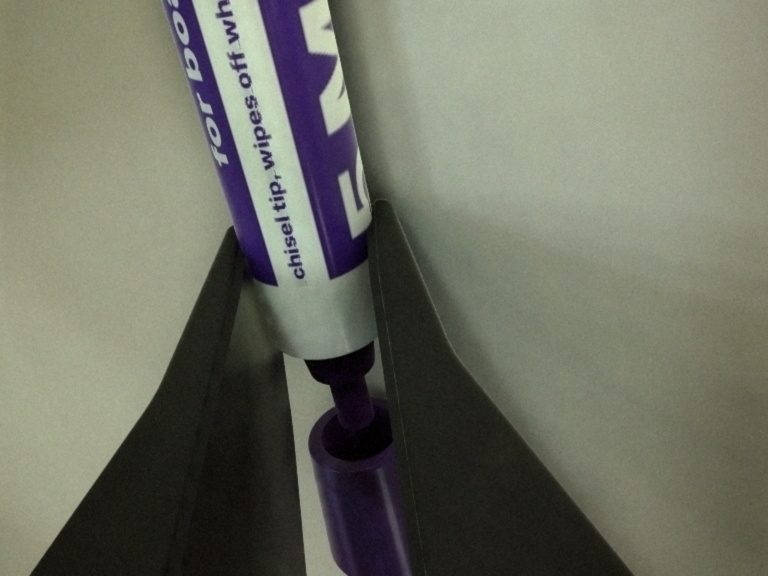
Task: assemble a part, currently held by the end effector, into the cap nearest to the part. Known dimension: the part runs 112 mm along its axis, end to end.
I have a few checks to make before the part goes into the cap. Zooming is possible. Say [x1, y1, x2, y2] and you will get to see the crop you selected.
[200, 260, 480, 540]
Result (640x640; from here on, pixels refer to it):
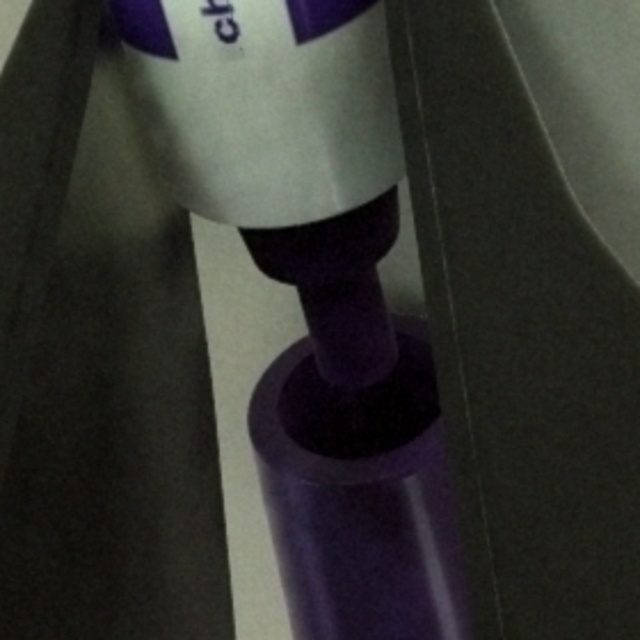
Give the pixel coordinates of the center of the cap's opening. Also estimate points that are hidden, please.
(364, 392)
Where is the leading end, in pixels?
(364, 383)
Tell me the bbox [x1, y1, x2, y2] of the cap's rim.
[277, 331, 451, 458]
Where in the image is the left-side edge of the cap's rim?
(277, 417)
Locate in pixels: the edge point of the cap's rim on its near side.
(380, 454)
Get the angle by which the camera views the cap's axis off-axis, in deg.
47°
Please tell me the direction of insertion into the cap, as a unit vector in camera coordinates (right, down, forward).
[0.18, 0.81, 0.55]
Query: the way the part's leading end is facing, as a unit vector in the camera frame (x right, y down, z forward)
[0.18, 0.82, 0.54]
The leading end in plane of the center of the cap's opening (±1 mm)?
yes
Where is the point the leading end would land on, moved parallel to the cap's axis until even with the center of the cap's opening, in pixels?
(367, 391)
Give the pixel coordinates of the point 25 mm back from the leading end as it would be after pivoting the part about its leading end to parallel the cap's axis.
(277, 58)
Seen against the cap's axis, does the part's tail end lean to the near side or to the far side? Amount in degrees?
far side, 1°
